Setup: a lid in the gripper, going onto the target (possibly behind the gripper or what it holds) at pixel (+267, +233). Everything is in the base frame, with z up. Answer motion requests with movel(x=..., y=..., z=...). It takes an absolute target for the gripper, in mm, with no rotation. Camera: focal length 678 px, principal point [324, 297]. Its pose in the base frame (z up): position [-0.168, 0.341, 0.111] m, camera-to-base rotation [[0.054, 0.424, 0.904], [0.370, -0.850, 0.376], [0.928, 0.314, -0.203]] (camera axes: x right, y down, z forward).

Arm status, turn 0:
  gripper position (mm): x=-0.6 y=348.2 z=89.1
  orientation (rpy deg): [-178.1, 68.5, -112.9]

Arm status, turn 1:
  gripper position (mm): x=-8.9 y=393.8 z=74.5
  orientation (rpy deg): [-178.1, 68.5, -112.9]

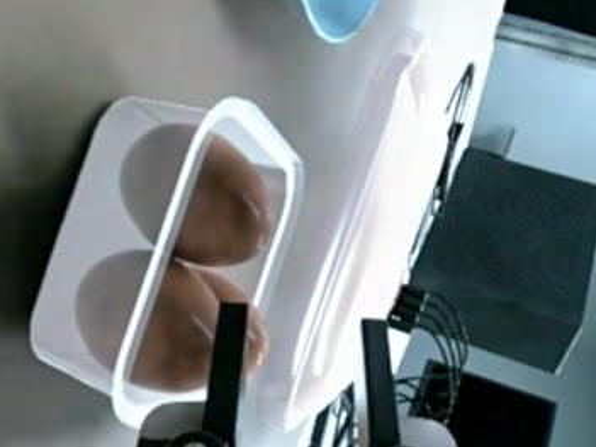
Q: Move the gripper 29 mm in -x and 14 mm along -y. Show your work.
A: Now at x=-8.9 y=393.8 z=74.5
Move by x=-29.0 y=-14.0 z=0.0
x: -8.9 - 29.0 = -37.9
y: 393.8 - 14.0 = 379.8
z: 74.5 + 0.0 = 74.5
=> movel(x=-37.9, y=379.8, z=74.5)

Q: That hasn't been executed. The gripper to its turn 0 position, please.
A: movel(x=-0.6, y=348.2, z=89.1)
